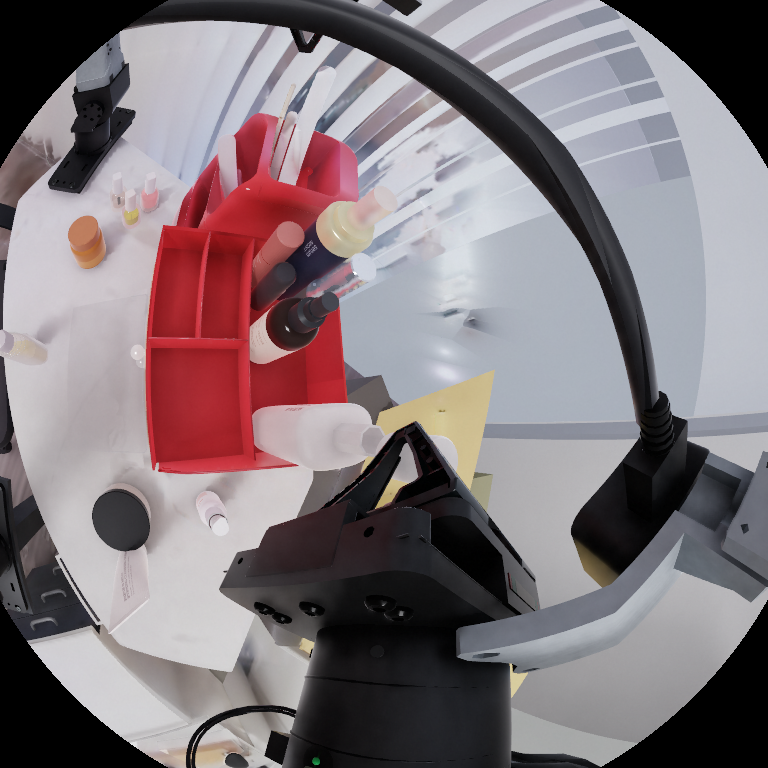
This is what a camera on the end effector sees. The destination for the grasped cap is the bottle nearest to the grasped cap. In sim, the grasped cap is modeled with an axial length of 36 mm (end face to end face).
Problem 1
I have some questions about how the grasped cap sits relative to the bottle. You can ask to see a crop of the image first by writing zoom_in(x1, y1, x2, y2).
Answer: zoom_in(340, 380, 460, 500)
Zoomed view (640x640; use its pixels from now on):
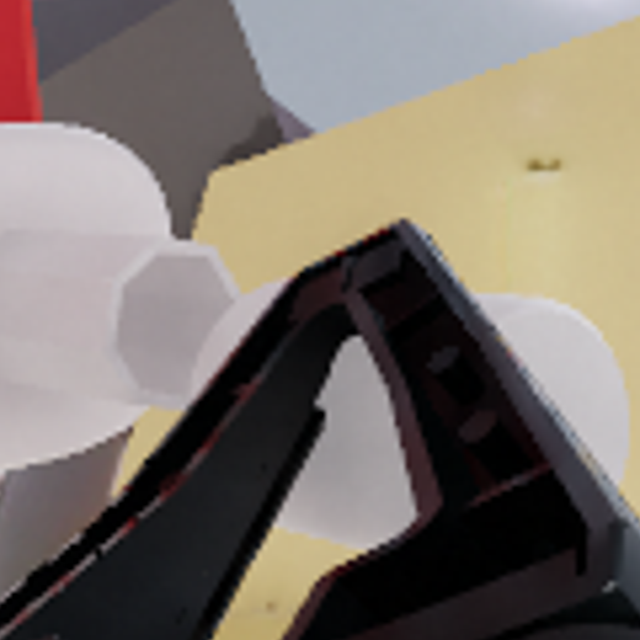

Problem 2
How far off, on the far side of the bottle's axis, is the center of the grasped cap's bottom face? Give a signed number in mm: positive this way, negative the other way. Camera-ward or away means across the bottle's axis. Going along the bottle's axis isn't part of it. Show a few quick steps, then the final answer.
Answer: Leading end at x=295, y=402, bottle at x=177, y=324
Gap along the axis ≈ 21.8 mm
Pushed straight on, it lands at x=166, y=382
Its miss has a component of 3.2 px to the near side
Scale that way ≈ 6.91 px/mm
Offset = 3.2 / 6.91 = 0.5 mm
So: -0.5

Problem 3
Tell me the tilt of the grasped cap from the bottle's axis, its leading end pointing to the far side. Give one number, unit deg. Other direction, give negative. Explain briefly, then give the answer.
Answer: If it were straight, the grasped cap would be seen about 43° from end-on
It's seen about 36° from end-on
Its tail end leans 43 - 36 = 7° to the near side, so its leading end points to the far side
So: 7

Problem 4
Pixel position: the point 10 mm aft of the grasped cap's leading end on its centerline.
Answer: x=354, y=413

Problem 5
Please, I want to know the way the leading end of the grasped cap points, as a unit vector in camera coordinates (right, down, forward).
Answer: [-0.55, 0.09, 0.83]

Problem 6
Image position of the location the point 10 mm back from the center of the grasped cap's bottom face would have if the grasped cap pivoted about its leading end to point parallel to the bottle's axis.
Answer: x=363, y=412
